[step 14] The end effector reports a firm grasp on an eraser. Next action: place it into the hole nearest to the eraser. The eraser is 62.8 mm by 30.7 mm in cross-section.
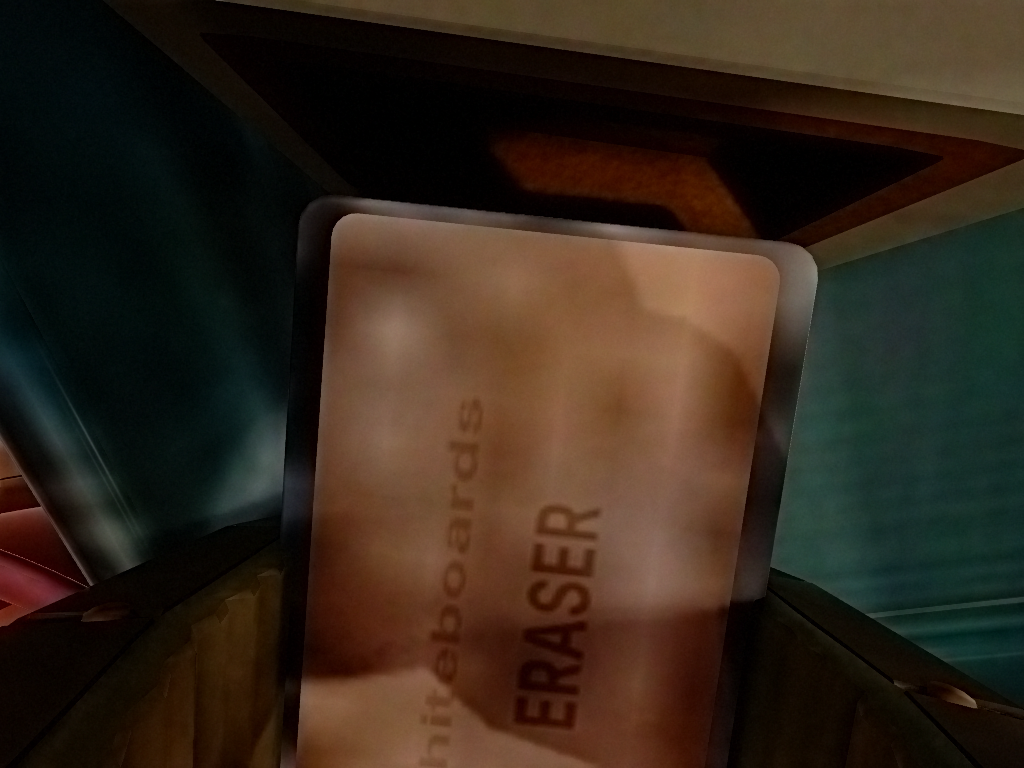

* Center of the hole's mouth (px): (582, 175)
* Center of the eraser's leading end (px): (552, 242)
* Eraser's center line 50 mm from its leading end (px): (517, 561)
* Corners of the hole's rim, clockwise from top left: (267, 56), (952, 155), (766, 245), (378, 187)
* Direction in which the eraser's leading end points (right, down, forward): [0.10, -0.99, -0.09]
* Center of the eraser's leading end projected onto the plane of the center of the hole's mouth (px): (560, 190)
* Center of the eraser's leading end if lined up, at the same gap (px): (573, 233)
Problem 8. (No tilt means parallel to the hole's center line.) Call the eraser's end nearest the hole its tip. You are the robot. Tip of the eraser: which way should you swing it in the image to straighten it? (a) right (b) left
a
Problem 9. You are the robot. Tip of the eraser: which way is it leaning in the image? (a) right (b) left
b
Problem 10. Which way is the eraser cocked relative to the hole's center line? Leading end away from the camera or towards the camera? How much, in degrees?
Towards, 2.4 degrees
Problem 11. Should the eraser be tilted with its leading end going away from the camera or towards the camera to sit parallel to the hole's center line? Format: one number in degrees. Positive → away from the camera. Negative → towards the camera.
2.4
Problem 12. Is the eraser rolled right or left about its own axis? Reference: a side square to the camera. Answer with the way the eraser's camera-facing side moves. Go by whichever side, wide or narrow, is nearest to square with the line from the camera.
Right
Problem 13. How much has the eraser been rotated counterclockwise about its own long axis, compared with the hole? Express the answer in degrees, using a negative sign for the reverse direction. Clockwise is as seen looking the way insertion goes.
-1.3
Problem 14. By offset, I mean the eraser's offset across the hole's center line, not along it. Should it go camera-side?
Yes.
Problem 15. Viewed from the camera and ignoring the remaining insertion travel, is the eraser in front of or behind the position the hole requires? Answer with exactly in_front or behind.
behind
